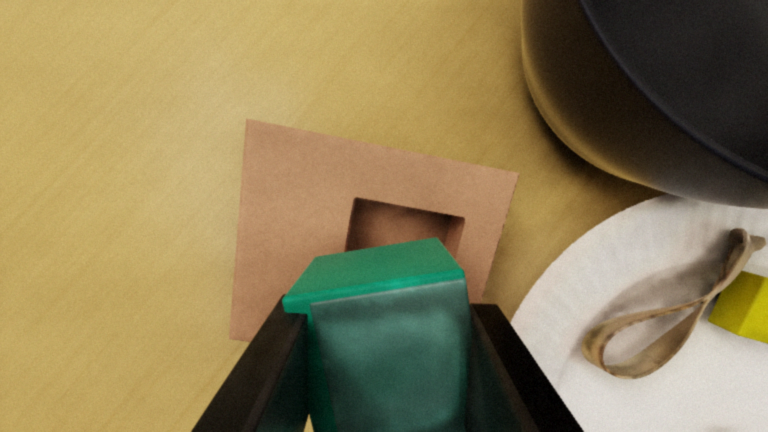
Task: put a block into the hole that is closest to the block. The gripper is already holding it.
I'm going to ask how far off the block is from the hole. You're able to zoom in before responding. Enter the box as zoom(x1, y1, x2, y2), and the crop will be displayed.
zoom(220, 112, 540, 432)
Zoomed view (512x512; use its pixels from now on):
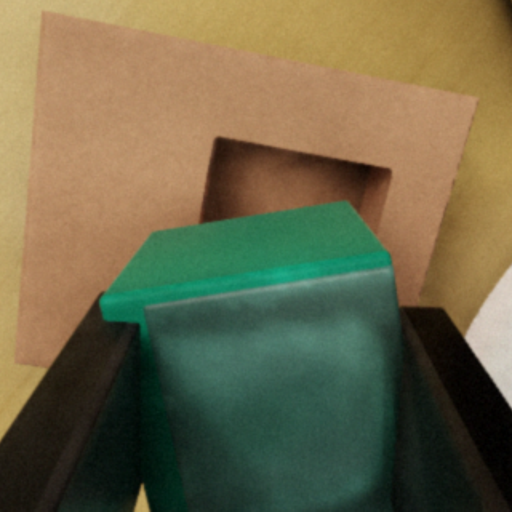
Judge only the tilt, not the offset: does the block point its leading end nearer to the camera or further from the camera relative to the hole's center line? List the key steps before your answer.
If it were straight, the block would be seen about 31° from end-on
It's seen about 27° from end-on
Its rear end leans 31 - 27 = 4° nearer to the camera, so its leading end points further from the camera
Answer: Further
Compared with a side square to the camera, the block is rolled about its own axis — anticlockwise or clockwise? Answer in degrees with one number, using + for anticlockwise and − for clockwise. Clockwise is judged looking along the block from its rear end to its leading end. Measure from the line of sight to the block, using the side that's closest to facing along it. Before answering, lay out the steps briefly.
Across its leading end, its midline runs from [170, 326] to [362, 296]
Square to the camera, that would run from [169, 314] to [363, 309]
So it's rolled about 8° anticlockwise
Answer: 8
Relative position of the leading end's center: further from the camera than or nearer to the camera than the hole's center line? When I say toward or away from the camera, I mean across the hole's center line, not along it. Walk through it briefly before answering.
Leading end at [266, 311], hole at [286, 240]
Gap along the axis ≈ 18.2 mm
Pushed straight in, it lands at [263, 264]
Its miss has a component of 21.9 px further from the camera
Scale that way ≈ 4.43 px/mm
Offset = 21.9 / 4.43 = 4.9 mm
Answer: Further
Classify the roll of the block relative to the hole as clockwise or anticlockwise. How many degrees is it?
20 deg anticlockwise
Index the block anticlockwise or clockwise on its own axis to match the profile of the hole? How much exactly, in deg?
20 deg clockwise
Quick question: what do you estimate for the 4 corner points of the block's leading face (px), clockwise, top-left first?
[150, 230], [349, 198], [374, 388], [189, 416]
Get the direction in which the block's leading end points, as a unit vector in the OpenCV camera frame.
[0.00, -0.16, 0.99]
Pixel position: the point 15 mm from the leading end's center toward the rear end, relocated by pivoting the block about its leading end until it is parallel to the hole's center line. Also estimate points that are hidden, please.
[269, 370]
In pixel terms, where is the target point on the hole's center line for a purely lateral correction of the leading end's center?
[293, 282]
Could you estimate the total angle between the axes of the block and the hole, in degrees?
4
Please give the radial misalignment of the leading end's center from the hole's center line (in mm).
7.2
